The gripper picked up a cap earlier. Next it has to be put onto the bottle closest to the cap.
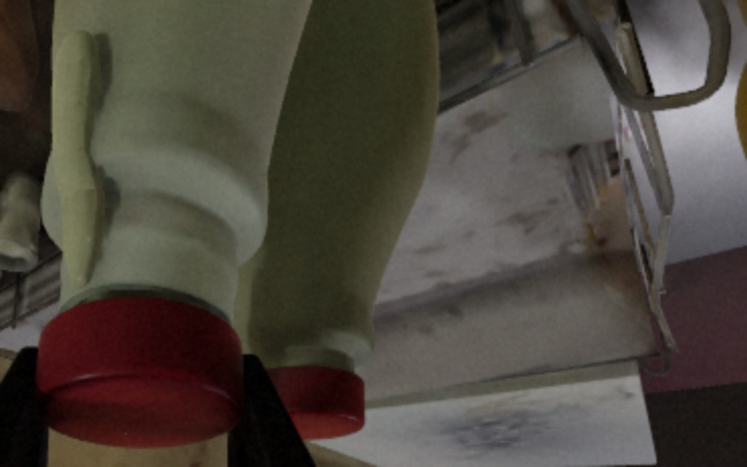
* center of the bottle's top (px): (142, 327)
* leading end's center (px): (141, 353)
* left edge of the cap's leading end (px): (39, 348)
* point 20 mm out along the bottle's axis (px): (133, 429)
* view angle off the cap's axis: 62°
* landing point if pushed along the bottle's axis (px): (143, 331)
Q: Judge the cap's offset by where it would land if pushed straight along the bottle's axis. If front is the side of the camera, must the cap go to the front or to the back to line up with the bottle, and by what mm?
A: To the front, 1.8 mm.
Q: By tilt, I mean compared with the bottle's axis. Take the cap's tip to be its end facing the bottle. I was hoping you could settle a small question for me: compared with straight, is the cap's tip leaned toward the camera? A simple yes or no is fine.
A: No
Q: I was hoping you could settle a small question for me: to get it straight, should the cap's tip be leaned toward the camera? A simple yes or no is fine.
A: Yes
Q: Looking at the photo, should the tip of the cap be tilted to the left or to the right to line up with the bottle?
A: To the right.
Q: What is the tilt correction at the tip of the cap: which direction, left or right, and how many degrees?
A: Right, 3°
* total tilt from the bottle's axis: 7°
